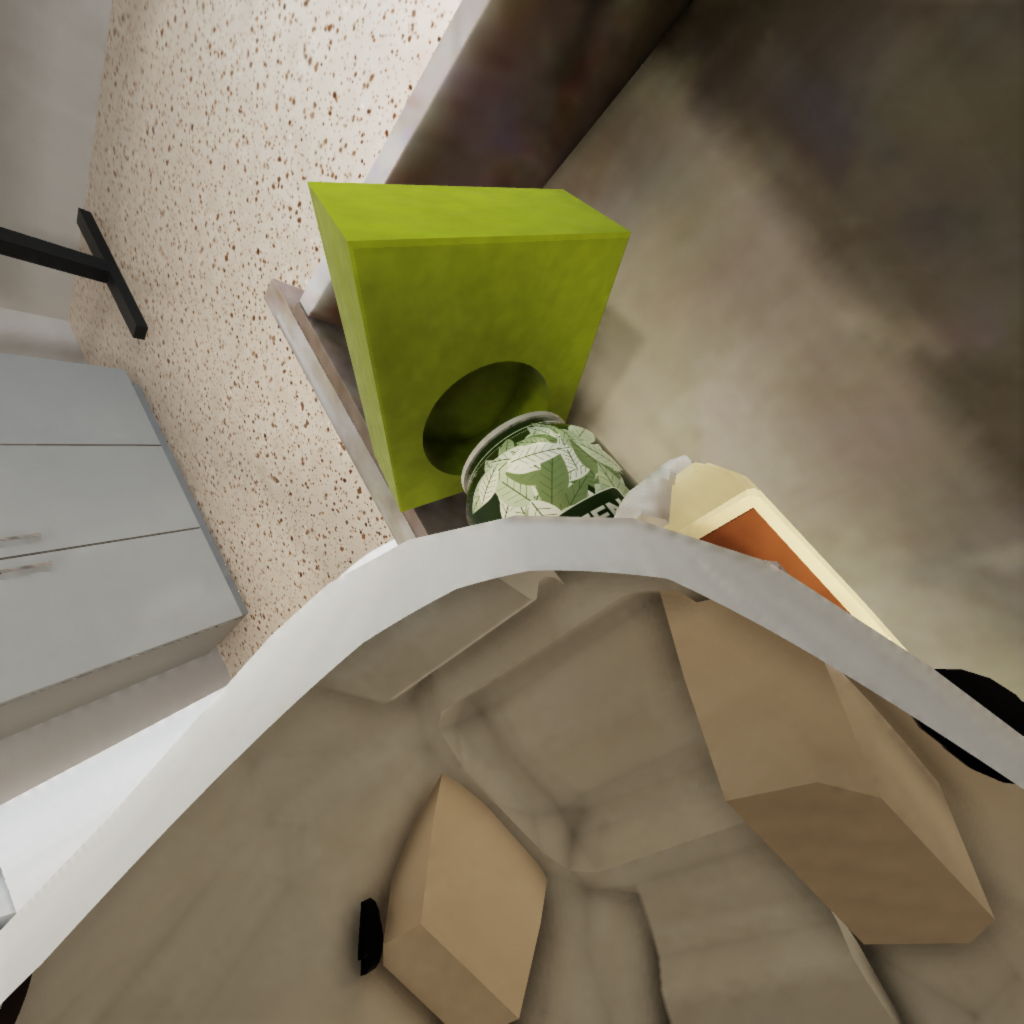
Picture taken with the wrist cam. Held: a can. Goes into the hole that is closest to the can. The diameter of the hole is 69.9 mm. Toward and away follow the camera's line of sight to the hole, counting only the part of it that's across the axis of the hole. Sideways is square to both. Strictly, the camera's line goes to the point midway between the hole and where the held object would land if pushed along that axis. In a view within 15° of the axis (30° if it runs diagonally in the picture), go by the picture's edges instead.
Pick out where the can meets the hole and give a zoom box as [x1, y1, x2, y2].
[340, 250, 650, 560]
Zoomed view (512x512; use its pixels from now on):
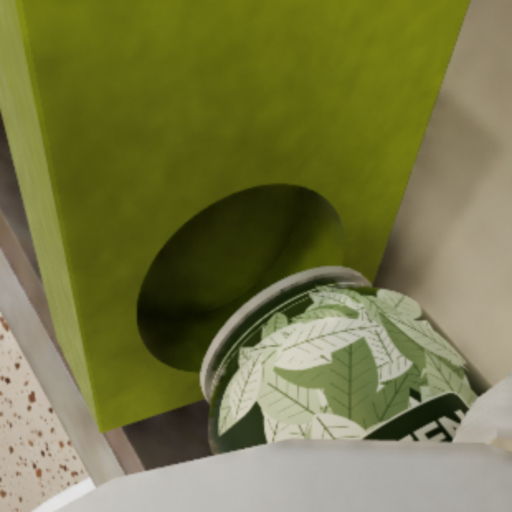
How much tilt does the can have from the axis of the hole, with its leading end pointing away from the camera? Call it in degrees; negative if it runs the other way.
-1
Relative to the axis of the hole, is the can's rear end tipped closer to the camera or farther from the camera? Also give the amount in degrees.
farther, 1°
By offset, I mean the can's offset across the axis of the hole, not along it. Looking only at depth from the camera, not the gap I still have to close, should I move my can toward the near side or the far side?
Toward the far side.
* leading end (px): (288, 345)
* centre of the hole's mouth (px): (246, 290)
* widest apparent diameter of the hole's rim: 233 px
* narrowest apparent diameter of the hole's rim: 155 px
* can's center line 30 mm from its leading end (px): (347, 426)
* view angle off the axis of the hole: 50°
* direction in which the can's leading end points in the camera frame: [-0.49, -0.76, 0.42]
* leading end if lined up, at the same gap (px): (291, 353)
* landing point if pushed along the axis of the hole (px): (243, 281)
